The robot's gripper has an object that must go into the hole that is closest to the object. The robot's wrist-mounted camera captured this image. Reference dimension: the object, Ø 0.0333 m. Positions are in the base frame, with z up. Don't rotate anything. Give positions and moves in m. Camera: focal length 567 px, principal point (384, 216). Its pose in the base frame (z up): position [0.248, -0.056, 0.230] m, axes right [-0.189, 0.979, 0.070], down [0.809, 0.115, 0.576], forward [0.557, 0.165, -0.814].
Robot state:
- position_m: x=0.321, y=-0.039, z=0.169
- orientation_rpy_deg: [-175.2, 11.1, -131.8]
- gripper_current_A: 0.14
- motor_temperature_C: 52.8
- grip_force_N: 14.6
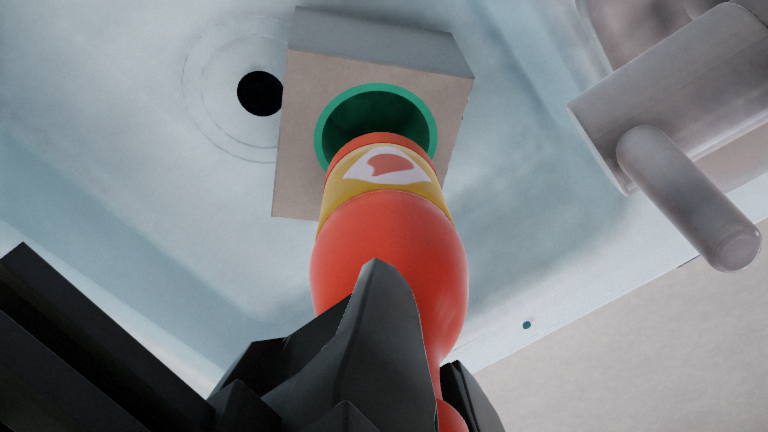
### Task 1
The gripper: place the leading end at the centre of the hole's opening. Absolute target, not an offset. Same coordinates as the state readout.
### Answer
x=0.315, y=-0.041, z=0.154
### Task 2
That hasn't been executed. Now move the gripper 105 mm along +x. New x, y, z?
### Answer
x=0.426, y=-0.039, z=0.169
